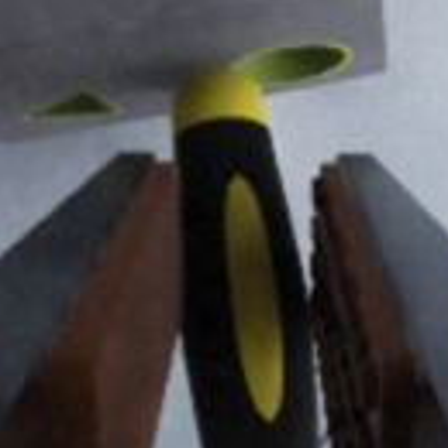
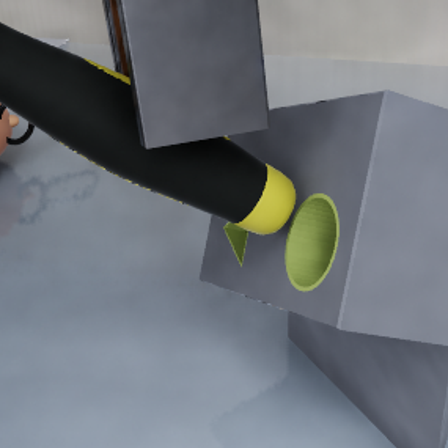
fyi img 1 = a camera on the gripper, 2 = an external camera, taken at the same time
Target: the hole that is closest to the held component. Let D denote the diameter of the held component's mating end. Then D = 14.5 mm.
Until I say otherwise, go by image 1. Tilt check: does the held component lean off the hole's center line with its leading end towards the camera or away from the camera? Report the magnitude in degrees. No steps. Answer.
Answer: 13.6° away

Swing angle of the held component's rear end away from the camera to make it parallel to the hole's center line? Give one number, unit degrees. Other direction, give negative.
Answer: 13.6

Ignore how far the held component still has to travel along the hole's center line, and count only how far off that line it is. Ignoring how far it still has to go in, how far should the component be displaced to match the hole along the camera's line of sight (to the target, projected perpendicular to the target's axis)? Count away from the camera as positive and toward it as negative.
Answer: +3.8 mm

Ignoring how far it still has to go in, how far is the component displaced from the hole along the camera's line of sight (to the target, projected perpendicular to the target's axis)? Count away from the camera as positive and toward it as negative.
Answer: -3.8 mm

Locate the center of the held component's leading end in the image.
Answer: (215, 81)

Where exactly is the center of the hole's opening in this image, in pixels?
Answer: (287, 66)

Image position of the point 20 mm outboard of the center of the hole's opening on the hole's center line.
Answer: (308, 198)

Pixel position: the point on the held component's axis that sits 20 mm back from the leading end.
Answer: (231, 211)

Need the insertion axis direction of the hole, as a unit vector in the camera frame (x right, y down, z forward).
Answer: [-0.15, -0.98, 0.12]

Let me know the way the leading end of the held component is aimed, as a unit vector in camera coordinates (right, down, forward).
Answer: [-0.13, -0.93, 0.35]

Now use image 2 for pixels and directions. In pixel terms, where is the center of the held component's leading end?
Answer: (283, 211)

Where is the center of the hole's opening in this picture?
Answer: (310, 242)

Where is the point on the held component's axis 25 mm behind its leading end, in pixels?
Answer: (180, 156)

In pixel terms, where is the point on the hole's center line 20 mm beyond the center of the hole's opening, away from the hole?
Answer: (217, 223)

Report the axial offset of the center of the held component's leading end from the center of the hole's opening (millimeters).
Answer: 1.7

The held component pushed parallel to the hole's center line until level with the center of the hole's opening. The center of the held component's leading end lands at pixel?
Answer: (290, 213)

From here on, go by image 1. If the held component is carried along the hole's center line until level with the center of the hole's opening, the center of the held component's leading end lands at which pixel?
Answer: (213, 70)
